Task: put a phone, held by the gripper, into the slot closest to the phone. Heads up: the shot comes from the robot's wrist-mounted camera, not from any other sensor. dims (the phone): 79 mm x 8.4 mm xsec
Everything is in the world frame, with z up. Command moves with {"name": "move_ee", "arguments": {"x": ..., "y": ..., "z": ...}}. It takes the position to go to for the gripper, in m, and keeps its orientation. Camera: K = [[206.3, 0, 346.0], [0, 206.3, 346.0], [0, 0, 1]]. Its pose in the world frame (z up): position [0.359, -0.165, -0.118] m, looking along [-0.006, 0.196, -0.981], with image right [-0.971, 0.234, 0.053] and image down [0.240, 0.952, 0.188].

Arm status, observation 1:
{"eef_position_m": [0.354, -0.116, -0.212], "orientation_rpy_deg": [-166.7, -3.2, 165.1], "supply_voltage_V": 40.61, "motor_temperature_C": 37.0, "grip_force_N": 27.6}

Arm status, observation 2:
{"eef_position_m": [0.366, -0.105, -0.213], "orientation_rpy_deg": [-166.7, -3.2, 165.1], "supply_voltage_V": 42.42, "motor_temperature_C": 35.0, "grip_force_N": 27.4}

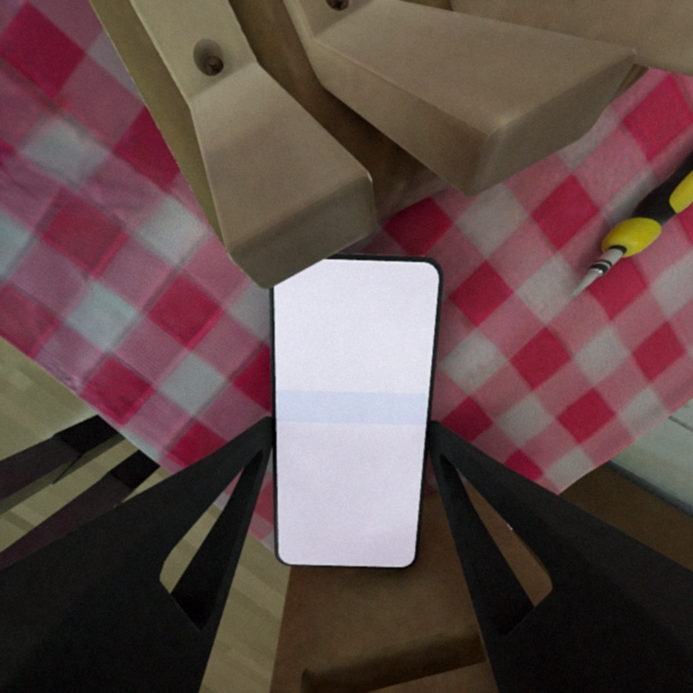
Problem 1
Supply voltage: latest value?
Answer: 42.42 V
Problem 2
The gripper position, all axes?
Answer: [0.366, -0.105, -0.213]
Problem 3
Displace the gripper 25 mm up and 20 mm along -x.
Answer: {"name": "move_ee", "arguments": {"x": 0.346, "y": -0.105, "z": -0.188}}
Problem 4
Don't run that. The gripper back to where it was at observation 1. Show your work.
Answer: Now at [0.366, -0.105, -0.213]
Move by [-0.012, -0.011, 0.001]
x: 0.366 - 0.012 = 0.354
y: -0.105 - 0.011 = -0.116
z: -0.213 + 0.001 = -0.212
So: {"name": "move_ee", "arguments": {"x": 0.354, "y": -0.116, "z": -0.212}}
